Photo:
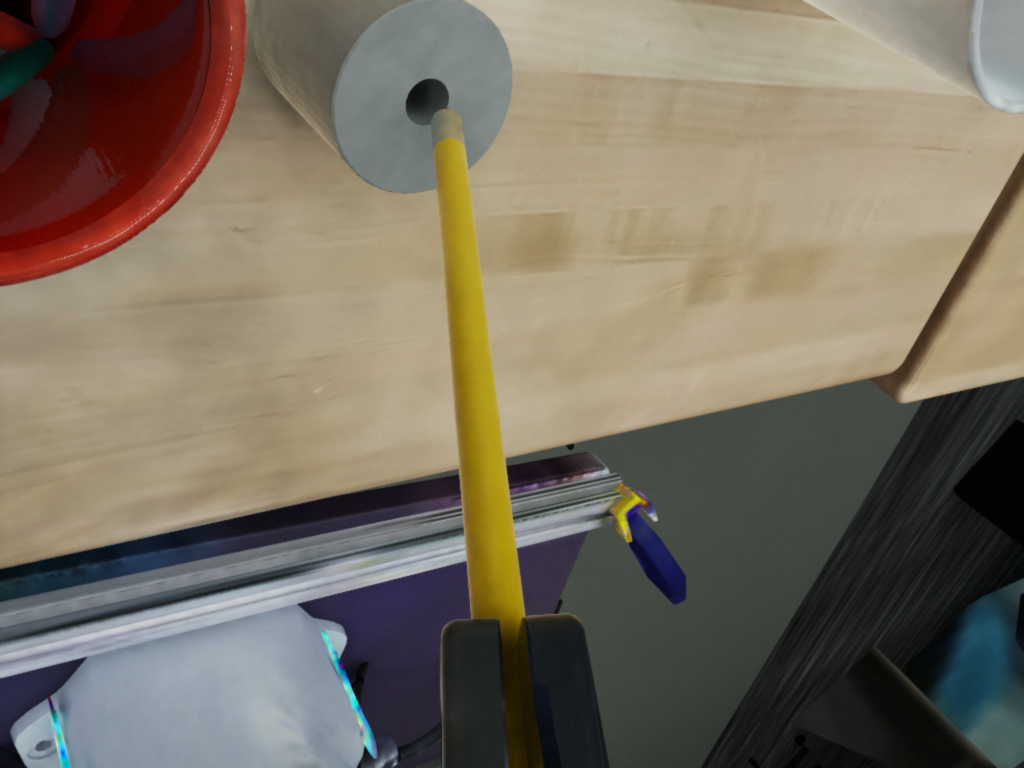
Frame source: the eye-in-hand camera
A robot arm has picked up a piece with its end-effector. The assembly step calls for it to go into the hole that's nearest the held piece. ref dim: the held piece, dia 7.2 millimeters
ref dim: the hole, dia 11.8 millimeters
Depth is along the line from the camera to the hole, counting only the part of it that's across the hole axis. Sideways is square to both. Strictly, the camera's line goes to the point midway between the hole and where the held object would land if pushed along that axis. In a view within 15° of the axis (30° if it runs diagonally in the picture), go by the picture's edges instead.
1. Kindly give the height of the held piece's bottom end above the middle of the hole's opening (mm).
13.2 mm
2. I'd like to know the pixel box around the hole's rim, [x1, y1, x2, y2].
[405, 78, 448, 125]
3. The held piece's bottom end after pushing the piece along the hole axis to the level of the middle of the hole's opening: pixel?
(420, 96)
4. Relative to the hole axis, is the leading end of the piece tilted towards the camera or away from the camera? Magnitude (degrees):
Away, 16°
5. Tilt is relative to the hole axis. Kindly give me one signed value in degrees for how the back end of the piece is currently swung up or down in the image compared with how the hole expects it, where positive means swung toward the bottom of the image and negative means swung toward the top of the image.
+20°
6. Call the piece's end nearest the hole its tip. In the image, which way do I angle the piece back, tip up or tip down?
Tip down
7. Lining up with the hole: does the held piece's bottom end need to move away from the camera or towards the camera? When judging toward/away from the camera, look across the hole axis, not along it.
Away
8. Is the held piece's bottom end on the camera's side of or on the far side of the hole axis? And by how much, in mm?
Camera's side, 2.7 mm
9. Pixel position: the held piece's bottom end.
(445, 118)
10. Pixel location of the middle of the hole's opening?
(427, 102)
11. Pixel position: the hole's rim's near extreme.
(411, 88)
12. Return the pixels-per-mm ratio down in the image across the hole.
4.2
